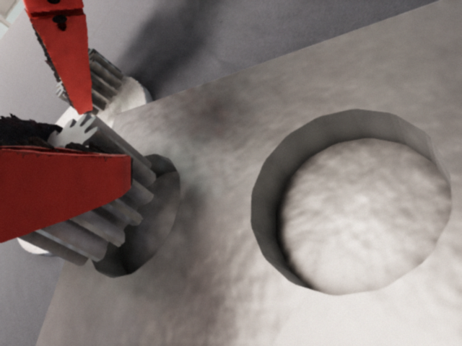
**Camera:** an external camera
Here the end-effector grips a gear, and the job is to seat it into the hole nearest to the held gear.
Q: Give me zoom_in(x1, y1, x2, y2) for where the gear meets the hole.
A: zoom_in(20, 116, 250, 346)
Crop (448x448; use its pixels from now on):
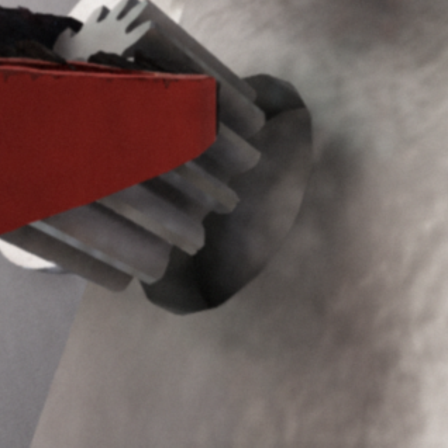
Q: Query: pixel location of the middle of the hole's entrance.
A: (216, 185)
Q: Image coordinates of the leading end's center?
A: (174, 178)
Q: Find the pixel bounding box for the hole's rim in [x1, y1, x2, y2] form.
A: [133, 75, 312, 314]
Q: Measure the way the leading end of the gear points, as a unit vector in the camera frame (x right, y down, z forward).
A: [0.52, 0.56, 0.65]
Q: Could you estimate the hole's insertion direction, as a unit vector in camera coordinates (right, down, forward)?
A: [0.55, 0.42, 0.72]
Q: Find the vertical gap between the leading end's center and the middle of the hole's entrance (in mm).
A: 7.4 mm
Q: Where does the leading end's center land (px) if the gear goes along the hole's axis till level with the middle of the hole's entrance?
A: (206, 192)
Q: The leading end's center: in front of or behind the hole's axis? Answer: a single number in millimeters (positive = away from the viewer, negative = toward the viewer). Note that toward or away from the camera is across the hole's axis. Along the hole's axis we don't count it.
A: +1.9
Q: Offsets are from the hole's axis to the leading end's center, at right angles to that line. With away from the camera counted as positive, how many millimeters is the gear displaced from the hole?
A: 1.9 mm
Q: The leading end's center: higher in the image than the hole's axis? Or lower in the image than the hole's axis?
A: Lower
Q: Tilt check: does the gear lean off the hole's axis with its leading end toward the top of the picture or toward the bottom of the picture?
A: Down
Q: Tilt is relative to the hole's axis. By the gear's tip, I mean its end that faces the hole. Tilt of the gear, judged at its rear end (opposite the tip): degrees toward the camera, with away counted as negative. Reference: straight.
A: -3°
